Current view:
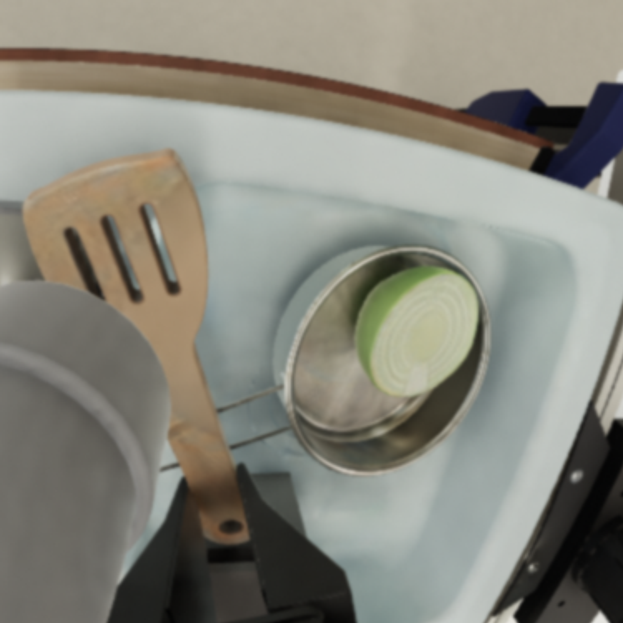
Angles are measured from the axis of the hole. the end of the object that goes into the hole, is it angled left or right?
right
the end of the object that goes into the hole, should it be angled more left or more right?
left
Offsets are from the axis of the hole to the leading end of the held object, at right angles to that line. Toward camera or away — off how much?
4.8 mm away from the camera.
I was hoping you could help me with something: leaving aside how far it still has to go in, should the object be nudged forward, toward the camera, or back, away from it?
forward
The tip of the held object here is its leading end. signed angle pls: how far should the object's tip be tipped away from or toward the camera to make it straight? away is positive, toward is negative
-16°
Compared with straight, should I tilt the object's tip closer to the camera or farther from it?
Closer to the camera.
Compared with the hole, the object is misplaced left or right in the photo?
Left
